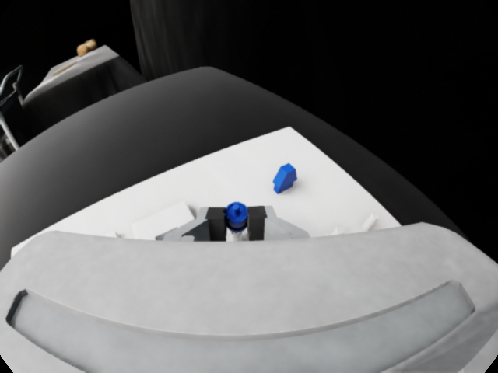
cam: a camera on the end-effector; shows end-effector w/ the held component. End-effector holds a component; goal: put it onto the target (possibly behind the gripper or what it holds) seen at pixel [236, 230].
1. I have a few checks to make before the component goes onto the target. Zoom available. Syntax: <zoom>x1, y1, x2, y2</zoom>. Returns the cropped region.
<zoom>180, 170, 280, 270</zoom>
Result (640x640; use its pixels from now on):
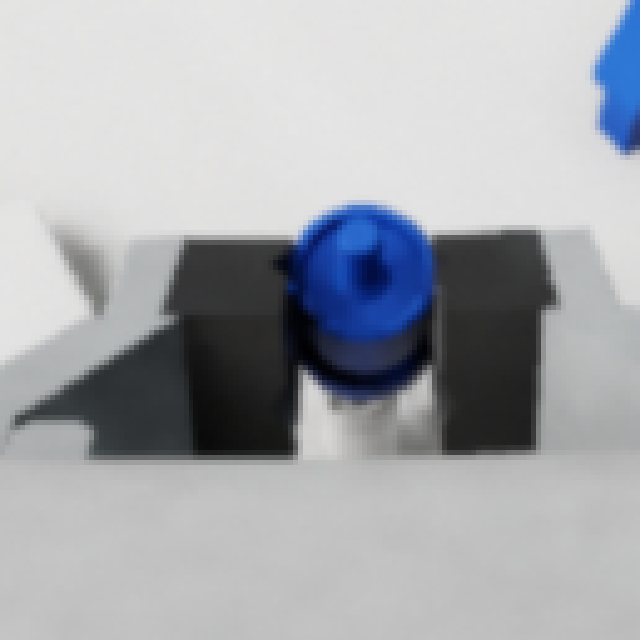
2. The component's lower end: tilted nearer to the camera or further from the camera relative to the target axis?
Further
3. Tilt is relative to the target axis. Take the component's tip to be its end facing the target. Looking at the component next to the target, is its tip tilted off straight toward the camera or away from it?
Its tip is tilted off away from the camera.
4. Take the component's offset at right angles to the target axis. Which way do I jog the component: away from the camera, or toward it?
away
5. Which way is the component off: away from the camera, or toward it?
toward
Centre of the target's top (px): (359, 389)
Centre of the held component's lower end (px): (365, 332)
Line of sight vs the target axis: 28°
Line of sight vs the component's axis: 22°
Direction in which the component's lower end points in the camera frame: [-0.03, 0.53, 0.85]
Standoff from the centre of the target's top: 15.7 mm
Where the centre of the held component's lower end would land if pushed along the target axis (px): (366, 407)
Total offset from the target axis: 2.3 mm
